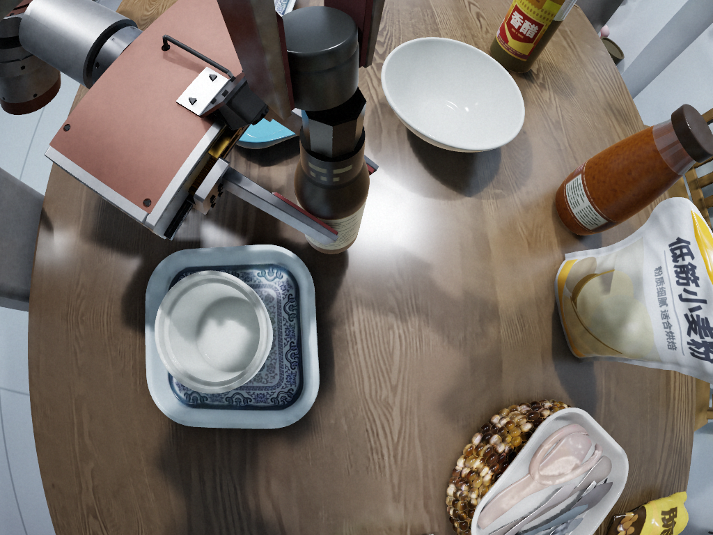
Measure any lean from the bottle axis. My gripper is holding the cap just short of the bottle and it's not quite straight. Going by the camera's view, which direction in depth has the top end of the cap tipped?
Away from the camera
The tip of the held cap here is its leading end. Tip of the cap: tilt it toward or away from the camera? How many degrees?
Away, 3°
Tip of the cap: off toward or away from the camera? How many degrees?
Toward, 3°
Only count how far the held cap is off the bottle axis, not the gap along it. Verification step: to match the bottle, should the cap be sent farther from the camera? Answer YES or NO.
NO
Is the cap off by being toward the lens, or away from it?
Away from the lens, 6 mm.
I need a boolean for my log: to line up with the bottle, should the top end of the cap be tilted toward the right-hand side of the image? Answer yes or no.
yes
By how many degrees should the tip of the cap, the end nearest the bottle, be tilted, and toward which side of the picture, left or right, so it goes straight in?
3° to the left
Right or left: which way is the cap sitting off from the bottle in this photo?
left
